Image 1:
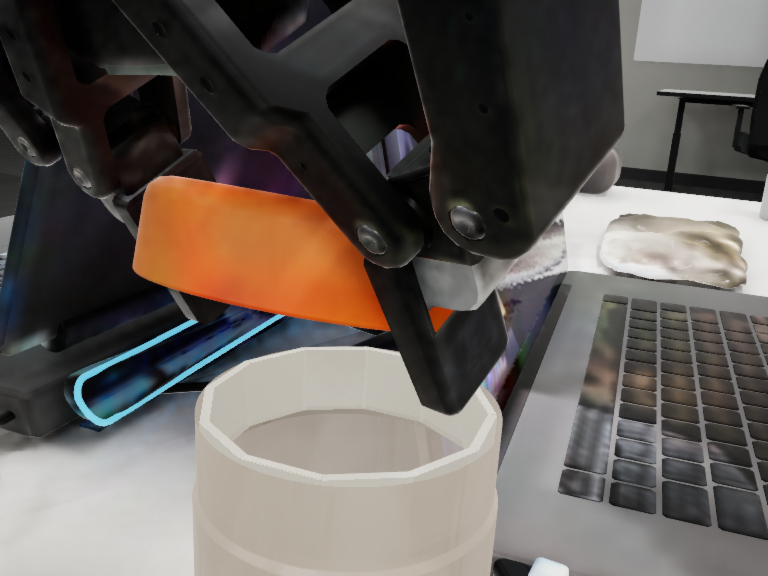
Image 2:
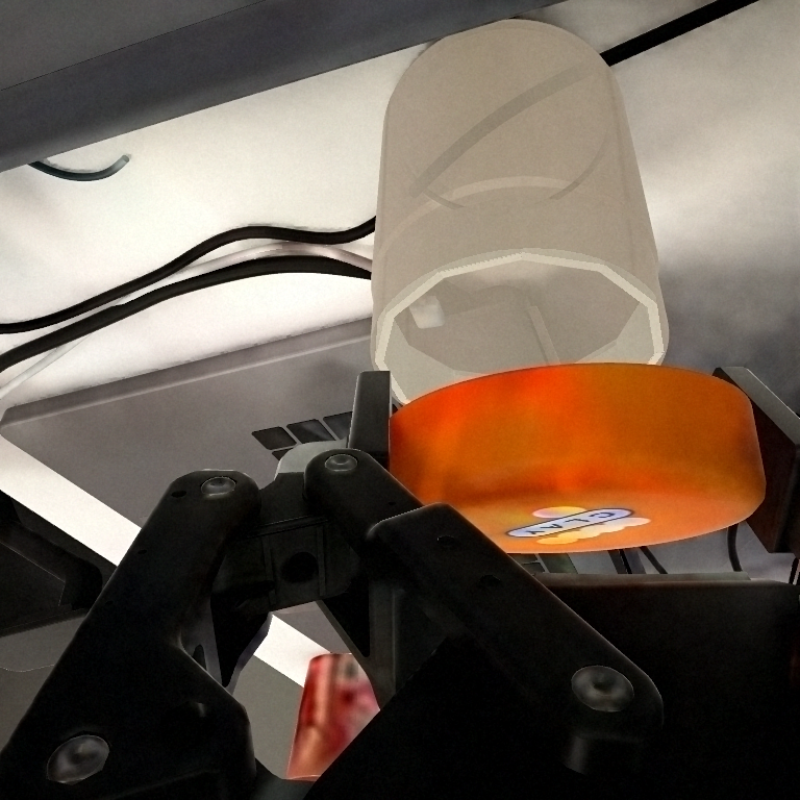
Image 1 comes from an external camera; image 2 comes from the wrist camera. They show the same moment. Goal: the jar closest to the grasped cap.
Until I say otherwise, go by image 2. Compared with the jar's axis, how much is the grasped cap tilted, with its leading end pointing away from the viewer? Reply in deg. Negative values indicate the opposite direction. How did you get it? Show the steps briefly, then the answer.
Leading end at (559, 431)
10 mm back along its center line: (563, 479)
If it were straight, that would be at (563, 474)
The difference has a component of 6.3 px away from the viewer
At about 2.48 px/mm, that's 6.3 / 2.48 = 2.5 mm
Its rear end leans asin(2.5 / 10) = 14° that way, so its leading end points toward the viewer
Final answer: -14

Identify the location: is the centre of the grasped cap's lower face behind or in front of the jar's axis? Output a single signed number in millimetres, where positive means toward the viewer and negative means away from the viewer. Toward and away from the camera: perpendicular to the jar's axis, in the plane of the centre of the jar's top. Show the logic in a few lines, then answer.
Image 2: leading end at (559, 431), jar at (516, 356)
Image 1: leading end at (309, 296), jar at (348, 401)
Let g be the gap along the axis, d the offset away from image 2's camera, and s the offset to the right in image 2
s ≈ 7.7 mm
In image 2 it looks 15.8 mm out along the axis: 0.79 g + 0.62 d - 0.02 s = 15.8
In image 1 it looks -9.1 mm across the axis (right is positive): 0.53 d - 0.85 s = -9.1
Solving: g = 24.0 mm, d = -4.8 mm
Final answer: 4.8
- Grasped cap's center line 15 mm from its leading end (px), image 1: (322, 225)
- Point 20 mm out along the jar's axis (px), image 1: (352, 315)
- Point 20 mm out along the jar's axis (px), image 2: (521, 430)
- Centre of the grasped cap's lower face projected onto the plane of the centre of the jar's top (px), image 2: (549, 339)
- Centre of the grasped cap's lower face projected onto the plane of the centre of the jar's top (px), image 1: (307, 399)

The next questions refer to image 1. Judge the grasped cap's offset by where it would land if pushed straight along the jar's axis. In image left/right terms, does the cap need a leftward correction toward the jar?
No
